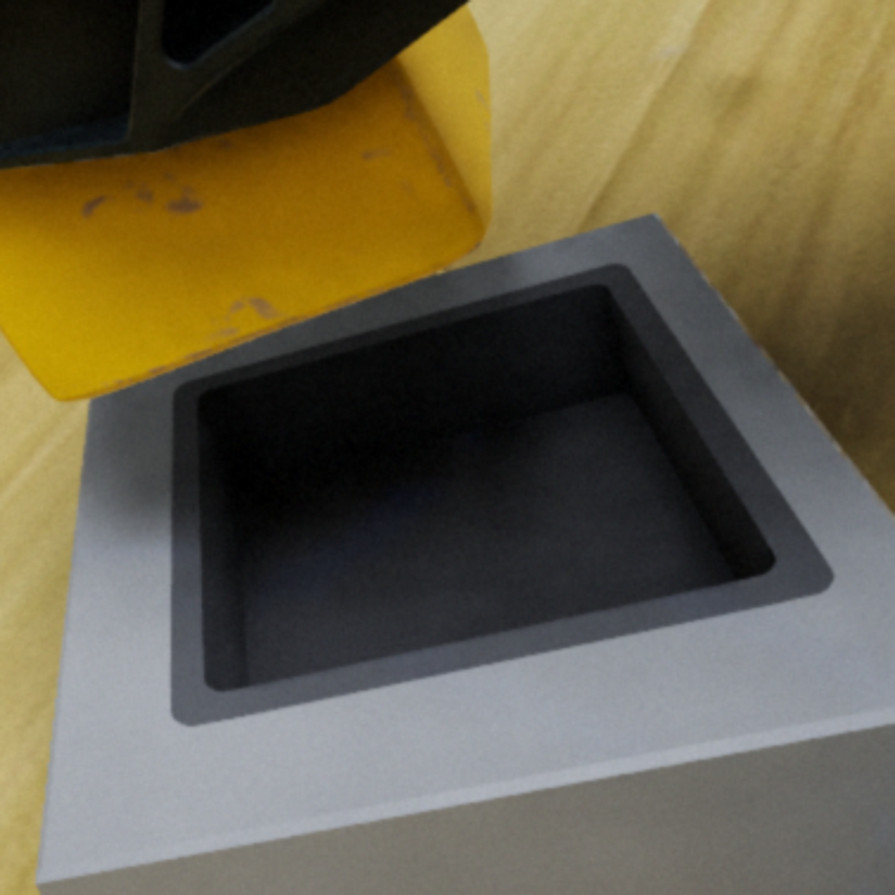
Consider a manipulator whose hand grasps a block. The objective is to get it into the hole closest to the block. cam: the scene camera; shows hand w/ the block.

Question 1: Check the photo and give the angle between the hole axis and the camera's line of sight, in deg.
52°
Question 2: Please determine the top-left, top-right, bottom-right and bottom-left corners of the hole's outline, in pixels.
[197, 392], [603, 281], [785, 570], [204, 696]
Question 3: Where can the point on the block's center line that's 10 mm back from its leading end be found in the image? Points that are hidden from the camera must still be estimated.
[233, 136]
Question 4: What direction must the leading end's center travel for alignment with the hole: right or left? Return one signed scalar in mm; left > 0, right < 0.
-5.5
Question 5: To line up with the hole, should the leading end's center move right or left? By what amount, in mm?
Right, 5.5 mm
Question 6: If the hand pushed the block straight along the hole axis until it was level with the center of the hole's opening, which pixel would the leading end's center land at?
[356, 429]
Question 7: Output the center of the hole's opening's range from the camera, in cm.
12.4 cm
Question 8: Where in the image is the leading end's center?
[286, 225]
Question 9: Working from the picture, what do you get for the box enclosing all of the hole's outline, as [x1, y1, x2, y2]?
[197, 281, 785, 696]
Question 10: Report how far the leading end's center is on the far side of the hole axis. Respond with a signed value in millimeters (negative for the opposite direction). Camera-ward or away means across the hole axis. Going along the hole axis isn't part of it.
8.2
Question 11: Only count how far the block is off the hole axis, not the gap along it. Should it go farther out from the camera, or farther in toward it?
Farther in toward the camera, 8.2 mm.
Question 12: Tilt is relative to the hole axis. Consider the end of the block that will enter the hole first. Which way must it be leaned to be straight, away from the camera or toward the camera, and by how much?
Away from the camera, 3°
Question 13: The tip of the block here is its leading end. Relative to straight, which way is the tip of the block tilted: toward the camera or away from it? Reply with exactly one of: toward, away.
toward
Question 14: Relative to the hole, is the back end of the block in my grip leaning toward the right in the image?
No
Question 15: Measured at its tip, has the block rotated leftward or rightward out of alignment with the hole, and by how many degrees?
Rightward, 11°
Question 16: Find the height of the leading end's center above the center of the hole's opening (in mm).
23.9 mm
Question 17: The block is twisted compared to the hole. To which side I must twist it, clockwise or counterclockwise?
Counterclockwise
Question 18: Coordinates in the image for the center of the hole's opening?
[428, 462]
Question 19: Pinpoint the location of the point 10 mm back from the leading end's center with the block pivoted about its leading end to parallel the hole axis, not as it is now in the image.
[253, 130]
